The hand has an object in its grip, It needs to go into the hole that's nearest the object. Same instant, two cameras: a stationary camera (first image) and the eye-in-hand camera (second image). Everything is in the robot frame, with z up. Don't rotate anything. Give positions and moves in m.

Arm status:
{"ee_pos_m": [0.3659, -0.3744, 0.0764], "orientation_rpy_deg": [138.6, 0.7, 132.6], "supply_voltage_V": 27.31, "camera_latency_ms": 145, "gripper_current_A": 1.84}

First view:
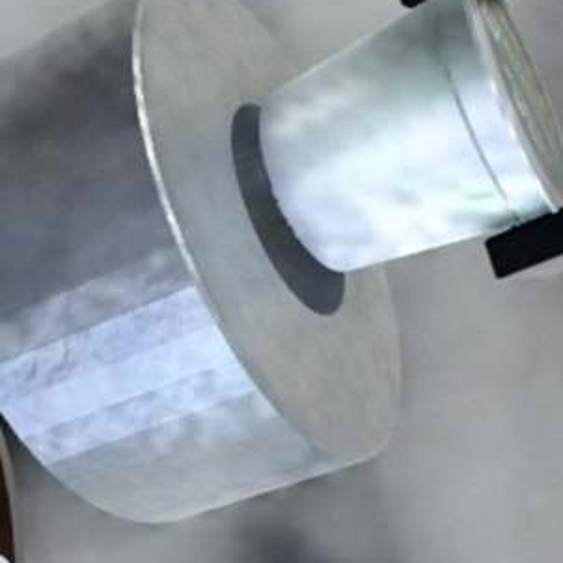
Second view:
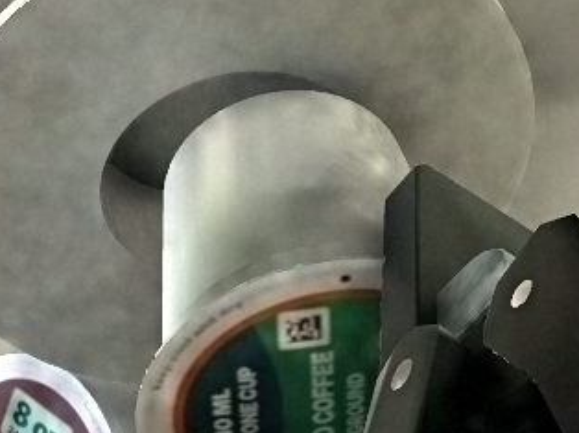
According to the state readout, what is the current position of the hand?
[0.3659, -0.3744, 0.0764]
